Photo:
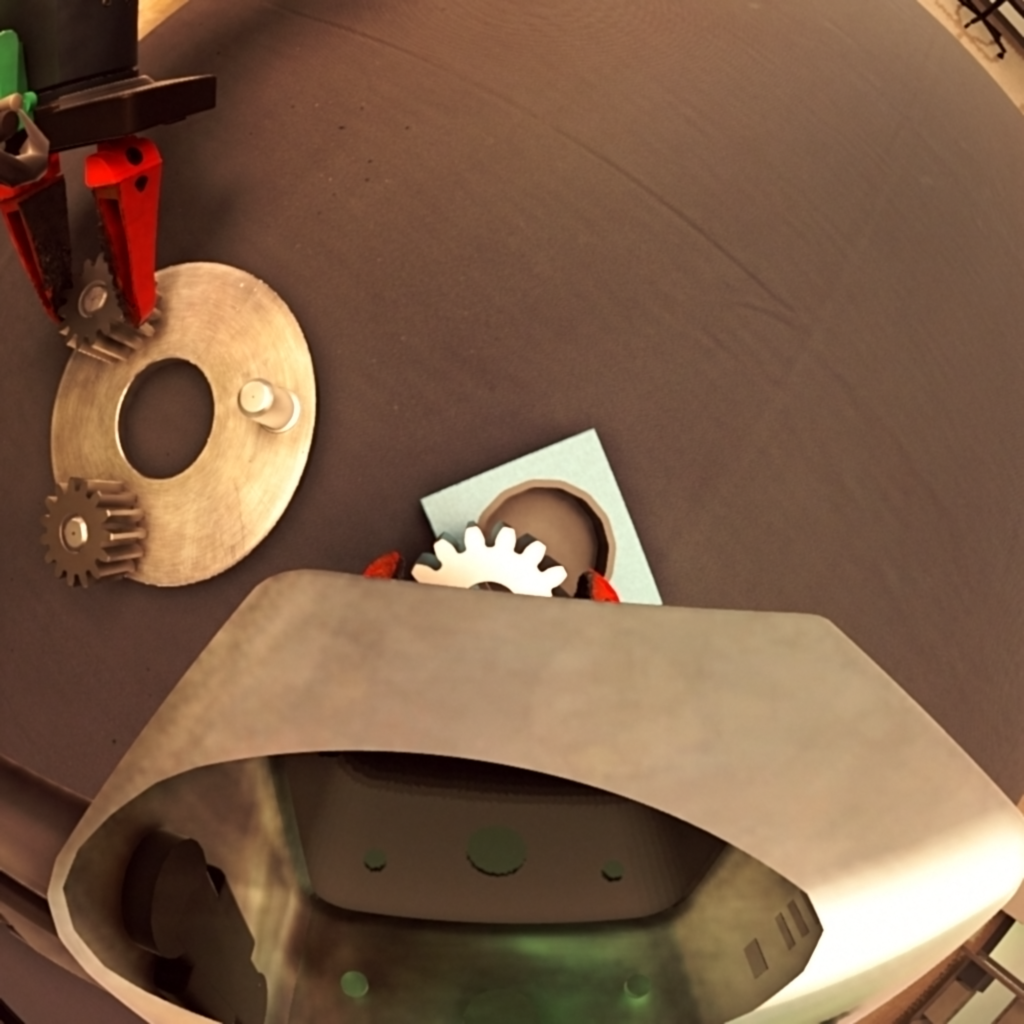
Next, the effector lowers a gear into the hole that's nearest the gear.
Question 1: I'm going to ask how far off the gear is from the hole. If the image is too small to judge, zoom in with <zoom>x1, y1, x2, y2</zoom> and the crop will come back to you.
<zoom>260, 360, 730, 830</zoom>
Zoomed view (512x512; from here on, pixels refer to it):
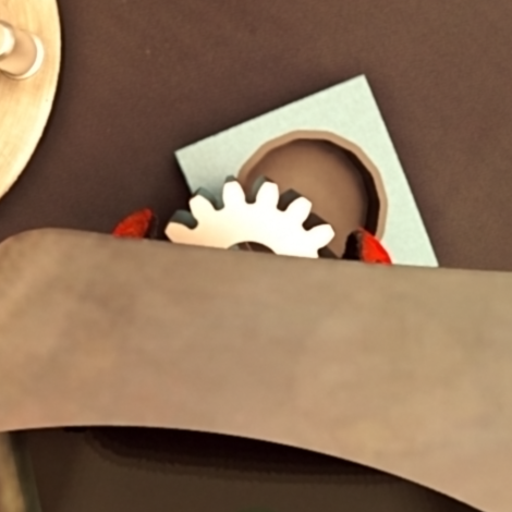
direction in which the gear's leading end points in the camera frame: [-0.09, -0.03, 1.00]
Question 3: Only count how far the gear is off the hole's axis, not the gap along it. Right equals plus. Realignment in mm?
21.4 mm
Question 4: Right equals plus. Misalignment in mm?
-21.4 mm
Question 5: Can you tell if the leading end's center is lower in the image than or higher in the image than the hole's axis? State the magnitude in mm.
lower, 9.1 mm
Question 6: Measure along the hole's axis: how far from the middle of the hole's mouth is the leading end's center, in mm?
Unclear when looking along the axis: about 18 to 36 mm. A side view would settle it.
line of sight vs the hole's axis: 11°
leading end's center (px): (245, 254)
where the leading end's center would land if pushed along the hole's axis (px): (241, 240)
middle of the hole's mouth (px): (310, 210)
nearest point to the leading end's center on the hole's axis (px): (325, 219)
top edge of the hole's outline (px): (310, 137)
